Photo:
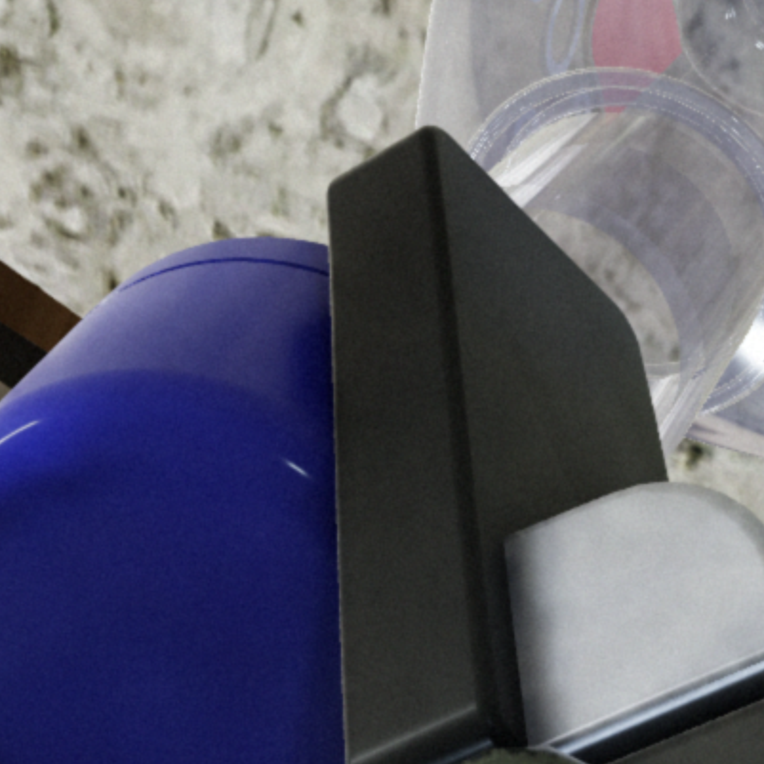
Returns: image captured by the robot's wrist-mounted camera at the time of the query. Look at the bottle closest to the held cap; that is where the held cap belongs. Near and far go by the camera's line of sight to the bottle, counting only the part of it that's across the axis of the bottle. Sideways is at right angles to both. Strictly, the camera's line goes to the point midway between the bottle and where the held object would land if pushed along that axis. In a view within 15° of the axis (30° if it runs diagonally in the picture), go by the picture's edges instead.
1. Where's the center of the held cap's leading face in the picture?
(289, 479)
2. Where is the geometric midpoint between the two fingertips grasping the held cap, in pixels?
(245, 383)
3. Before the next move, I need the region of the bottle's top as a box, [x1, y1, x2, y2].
[389, 185, 705, 493]
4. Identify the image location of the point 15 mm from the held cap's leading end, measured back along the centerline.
(206, 610)
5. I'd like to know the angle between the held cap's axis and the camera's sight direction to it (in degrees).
32.1
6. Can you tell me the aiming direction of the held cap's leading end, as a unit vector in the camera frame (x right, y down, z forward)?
[0.25, -0.28, 0.93]
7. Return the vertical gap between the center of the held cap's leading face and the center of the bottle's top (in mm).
32.6
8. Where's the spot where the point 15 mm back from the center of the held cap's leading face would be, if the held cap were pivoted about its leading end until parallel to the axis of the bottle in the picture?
(160, 607)
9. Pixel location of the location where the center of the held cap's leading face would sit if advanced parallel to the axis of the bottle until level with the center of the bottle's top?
(484, 287)
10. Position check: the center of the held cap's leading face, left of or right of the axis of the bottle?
Left
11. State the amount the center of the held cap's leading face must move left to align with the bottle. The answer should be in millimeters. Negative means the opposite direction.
-6.0
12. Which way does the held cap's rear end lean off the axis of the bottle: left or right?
Right
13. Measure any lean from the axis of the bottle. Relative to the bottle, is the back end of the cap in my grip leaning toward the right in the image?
Yes
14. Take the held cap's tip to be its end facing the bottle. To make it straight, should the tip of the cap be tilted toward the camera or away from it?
The tip should be tilted 7.6° toward the camera.
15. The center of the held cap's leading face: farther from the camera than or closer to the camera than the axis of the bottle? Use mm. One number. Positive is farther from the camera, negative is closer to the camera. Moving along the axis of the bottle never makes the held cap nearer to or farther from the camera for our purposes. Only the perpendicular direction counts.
-0.2
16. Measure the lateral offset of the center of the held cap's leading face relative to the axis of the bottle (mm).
6.0
